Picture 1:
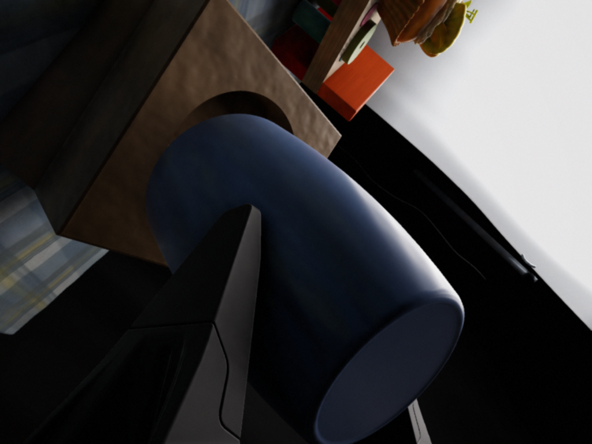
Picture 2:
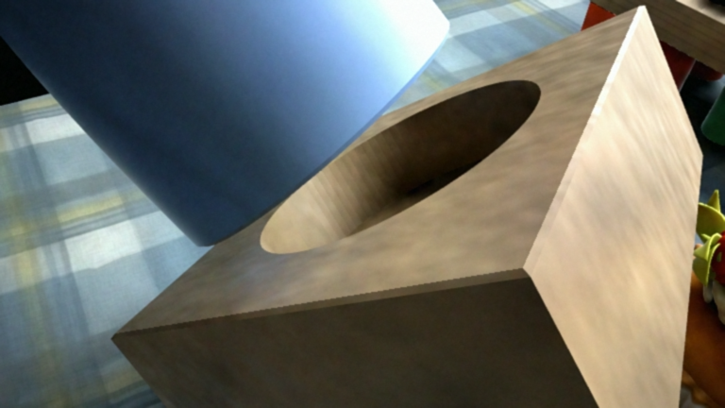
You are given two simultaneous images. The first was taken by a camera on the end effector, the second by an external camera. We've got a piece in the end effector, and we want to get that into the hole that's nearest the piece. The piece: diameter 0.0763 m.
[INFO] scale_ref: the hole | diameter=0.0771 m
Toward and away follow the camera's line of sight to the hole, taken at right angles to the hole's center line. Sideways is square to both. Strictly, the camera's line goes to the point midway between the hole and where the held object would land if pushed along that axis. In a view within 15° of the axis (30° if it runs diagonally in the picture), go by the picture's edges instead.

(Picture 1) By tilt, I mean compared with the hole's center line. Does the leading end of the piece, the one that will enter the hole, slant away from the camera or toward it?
away

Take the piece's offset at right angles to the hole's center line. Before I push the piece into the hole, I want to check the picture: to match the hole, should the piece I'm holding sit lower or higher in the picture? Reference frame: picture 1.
higher

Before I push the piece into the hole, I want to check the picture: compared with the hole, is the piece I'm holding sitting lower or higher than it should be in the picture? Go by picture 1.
lower

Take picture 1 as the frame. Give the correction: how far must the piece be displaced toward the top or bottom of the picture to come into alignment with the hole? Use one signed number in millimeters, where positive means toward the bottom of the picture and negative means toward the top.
-11.2 mm

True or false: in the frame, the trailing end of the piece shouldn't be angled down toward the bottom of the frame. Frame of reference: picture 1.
True

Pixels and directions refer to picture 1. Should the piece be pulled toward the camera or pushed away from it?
pushed

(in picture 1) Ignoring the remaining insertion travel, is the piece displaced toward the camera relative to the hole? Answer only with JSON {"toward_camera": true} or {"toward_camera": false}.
{"toward_camera": true}

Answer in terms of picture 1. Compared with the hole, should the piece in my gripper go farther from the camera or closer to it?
It should go farther from the camera.
